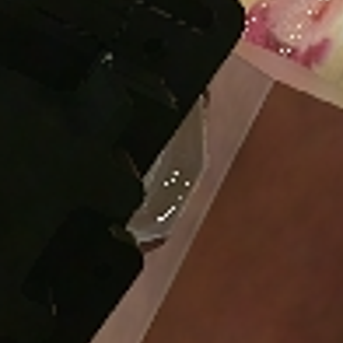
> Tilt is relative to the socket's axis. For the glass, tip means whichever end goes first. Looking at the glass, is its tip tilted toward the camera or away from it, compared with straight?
away
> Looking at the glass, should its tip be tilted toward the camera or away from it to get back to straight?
toward
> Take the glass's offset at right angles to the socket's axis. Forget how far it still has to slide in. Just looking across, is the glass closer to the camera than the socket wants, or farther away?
closer
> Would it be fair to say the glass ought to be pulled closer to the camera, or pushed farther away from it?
pushed
